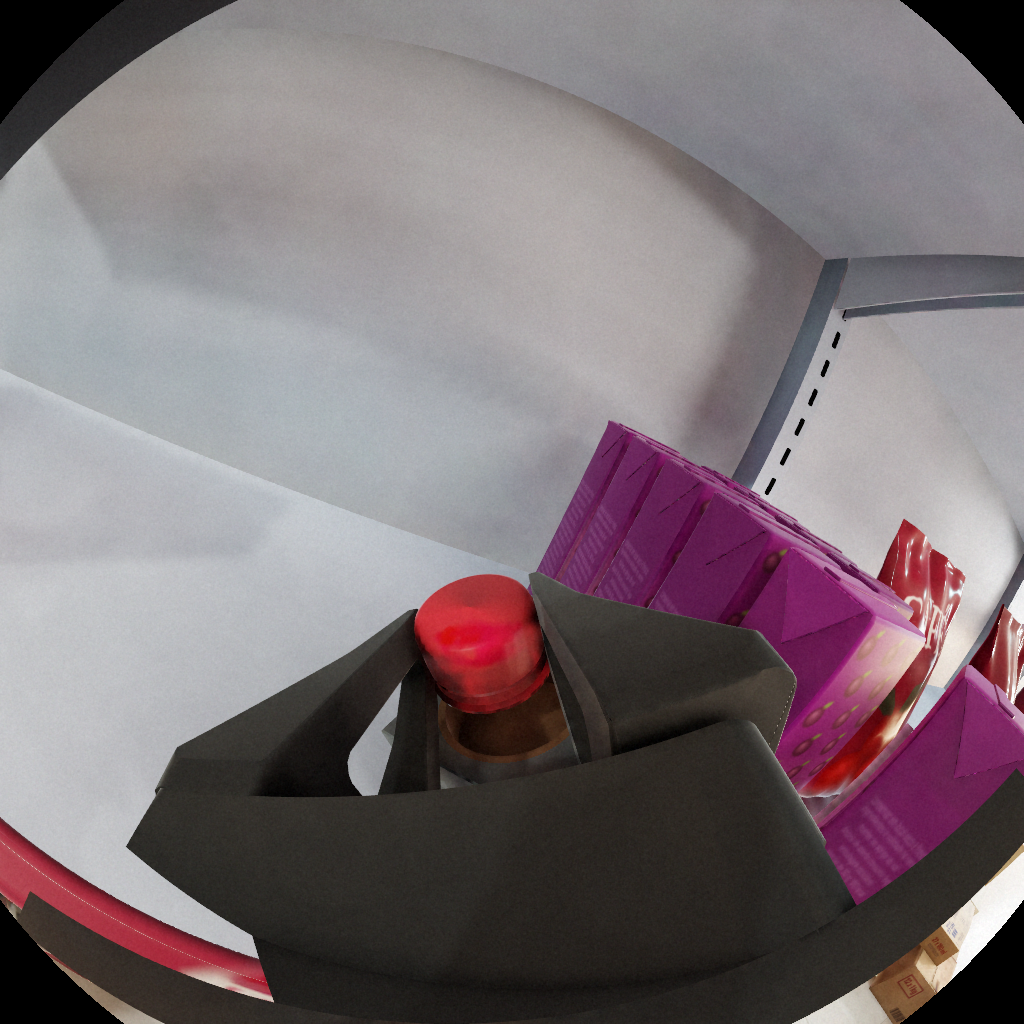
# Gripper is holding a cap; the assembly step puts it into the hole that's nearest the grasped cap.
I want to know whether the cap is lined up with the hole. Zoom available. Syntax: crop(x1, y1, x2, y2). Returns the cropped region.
crop(370, 560, 620, 810)
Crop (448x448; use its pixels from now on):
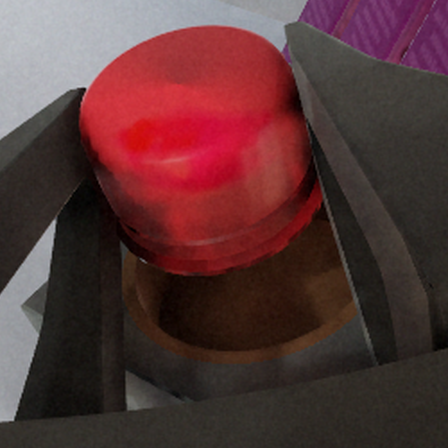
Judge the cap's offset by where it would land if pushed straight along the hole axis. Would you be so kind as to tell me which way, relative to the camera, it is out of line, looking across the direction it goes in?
Away from the camera
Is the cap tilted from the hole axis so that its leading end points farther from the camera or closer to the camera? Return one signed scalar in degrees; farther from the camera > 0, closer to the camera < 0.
4.1
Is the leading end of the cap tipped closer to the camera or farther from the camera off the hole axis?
farther
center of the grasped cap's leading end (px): (218, 190)
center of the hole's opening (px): (253, 251)
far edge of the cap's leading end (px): (196, 123)
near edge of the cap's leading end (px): (247, 270)
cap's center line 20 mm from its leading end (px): (181, 89)
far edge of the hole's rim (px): (226, 177)
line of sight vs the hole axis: 44.4°
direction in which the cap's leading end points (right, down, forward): [0.22, 0.87, 0.44]
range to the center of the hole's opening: 12.6 cm
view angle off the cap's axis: 45.3°
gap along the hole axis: 12.6 mm
